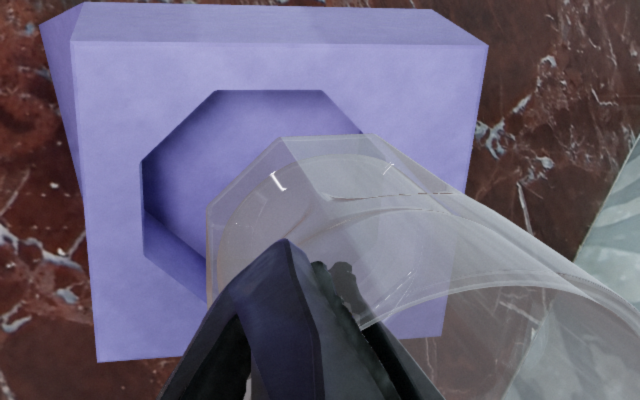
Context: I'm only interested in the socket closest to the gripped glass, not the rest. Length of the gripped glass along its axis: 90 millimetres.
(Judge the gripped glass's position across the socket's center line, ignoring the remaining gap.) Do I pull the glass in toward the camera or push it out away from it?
Pull it in toward the camera, 5.4 mm.
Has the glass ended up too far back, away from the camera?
Yes
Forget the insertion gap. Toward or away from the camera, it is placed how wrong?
Too far away from the camera
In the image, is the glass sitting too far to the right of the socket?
Yes
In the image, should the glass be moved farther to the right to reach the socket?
No
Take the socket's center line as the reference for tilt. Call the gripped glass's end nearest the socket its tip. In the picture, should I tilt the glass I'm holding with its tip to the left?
No
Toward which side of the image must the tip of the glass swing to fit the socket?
Right
